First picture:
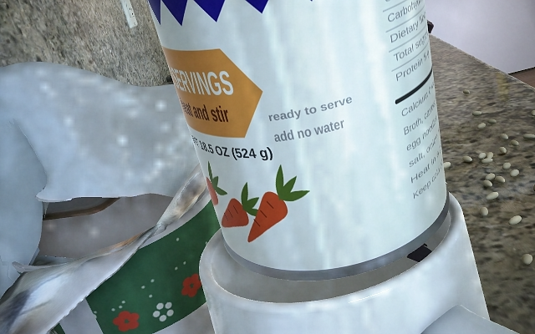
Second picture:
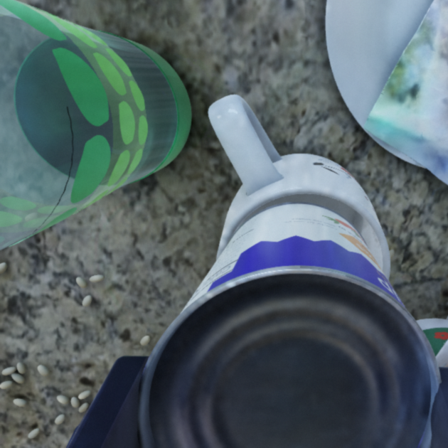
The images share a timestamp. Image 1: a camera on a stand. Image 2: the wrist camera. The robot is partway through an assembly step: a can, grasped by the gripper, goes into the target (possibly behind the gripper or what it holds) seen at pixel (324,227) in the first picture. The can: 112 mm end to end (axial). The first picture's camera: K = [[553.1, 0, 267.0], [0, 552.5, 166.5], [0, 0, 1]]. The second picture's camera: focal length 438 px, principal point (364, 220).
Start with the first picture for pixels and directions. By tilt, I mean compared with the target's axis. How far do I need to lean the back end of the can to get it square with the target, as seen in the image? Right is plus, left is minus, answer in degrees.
-2°

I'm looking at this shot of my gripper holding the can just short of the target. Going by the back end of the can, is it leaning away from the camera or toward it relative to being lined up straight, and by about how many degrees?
Toward the camera, 6°

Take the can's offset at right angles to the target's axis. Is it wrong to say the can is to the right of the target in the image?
No
